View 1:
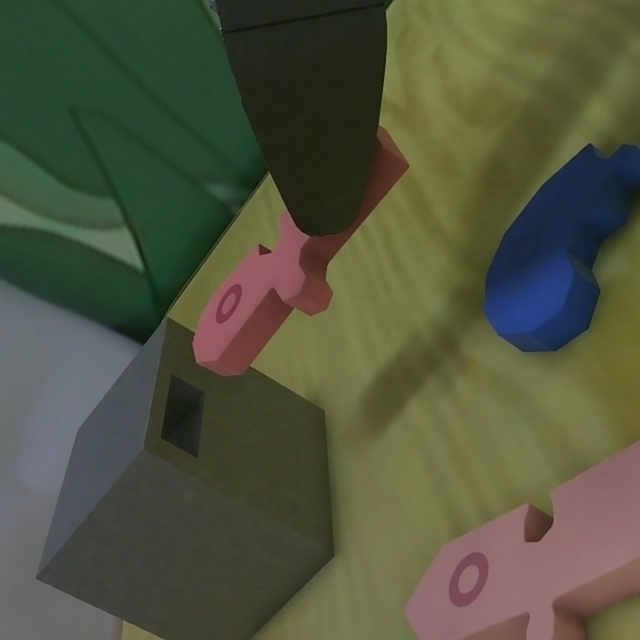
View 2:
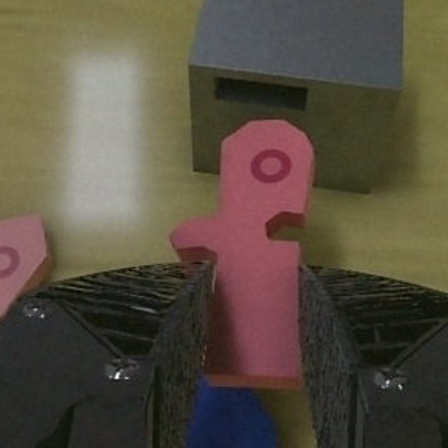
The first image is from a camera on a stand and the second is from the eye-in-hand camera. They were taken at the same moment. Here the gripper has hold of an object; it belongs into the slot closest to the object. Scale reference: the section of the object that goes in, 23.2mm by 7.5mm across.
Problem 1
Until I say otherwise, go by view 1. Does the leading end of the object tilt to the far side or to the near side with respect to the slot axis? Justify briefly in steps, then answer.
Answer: Leading end at (206, 359)
50 mm back along its center line: (339, 194)
If it were straight, that would be at (339, 198)
The difference has a component of 3.9 px to the far side
At about 1.36 px/mm, that's 3.9 / 1.36 = 2.9 mm
Its tail end leans asin(2.9 / 50) = 3° that way, so its leading end points to the near side
Final answer: Near side
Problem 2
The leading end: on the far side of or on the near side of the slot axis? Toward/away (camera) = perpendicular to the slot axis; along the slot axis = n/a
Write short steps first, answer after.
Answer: View 1: leading end at (206, 359), slot at (184, 414)
View 2: leading end at (269, 127), slot at (260, 93)
Let g be the gap along the axis, d the offset away from view 1's camera, and s the offset to the right in view 1
s ≈ -4.1 mm
In view 1 it looks 12.9 mm out along the axis: 0.85 g + 0.53 d + 0.01 s = 12.9
In view 2 it looks 3.9 mm across the axis (right is positive): 0.97 d - 0.25 s = 3.9
Solving: g = 13.4 mm, d = 3.0 mm
Final answer: Far side
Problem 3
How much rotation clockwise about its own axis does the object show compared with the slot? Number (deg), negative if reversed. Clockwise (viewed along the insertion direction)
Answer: -9
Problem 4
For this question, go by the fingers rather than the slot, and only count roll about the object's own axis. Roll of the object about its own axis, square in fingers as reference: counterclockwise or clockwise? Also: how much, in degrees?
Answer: Counterclockwise, 8°
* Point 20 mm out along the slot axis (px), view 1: (232, 355)
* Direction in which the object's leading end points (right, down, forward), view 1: [-0.61, 0.72, 0.34]
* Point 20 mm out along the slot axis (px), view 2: (250, 153)
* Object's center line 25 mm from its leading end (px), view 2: (263, 211)
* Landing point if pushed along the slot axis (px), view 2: (275, 88)
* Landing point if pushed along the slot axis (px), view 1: (174, 398)
